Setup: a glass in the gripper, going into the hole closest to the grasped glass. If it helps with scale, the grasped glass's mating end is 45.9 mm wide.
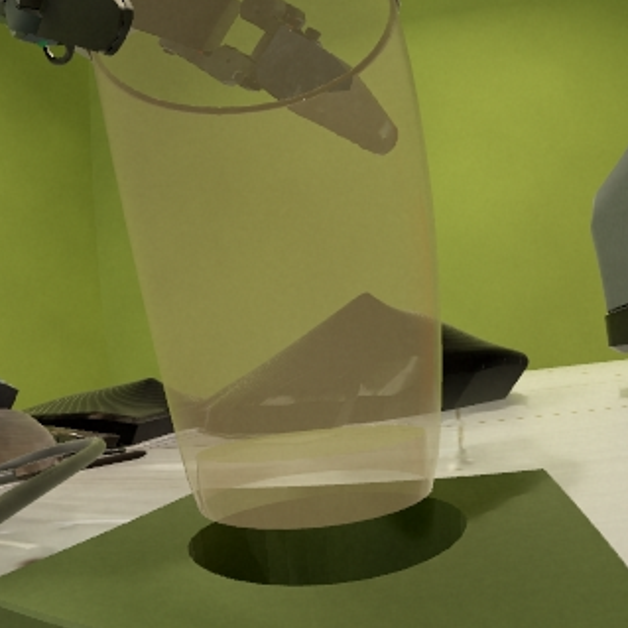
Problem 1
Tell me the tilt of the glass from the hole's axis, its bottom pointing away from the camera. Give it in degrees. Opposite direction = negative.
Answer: 0

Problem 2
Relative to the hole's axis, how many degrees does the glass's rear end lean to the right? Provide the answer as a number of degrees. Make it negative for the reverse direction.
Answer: 0

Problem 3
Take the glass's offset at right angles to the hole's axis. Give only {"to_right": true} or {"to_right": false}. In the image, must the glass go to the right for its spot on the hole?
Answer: {"to_right": true}

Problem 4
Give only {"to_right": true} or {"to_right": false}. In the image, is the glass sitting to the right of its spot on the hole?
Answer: {"to_right": false}
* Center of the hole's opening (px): (326, 527)
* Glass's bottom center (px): (315, 493)
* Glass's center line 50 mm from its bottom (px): (278, 203)
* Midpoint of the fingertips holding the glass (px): (294, 98)
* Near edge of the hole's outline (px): (332, 584)
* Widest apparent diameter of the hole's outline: 279 px
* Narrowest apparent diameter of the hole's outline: 89 px
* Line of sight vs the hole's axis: 72°
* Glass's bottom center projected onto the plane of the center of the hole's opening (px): (318, 528)
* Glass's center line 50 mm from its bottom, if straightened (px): (276, 202)
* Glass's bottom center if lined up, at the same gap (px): (323, 492)
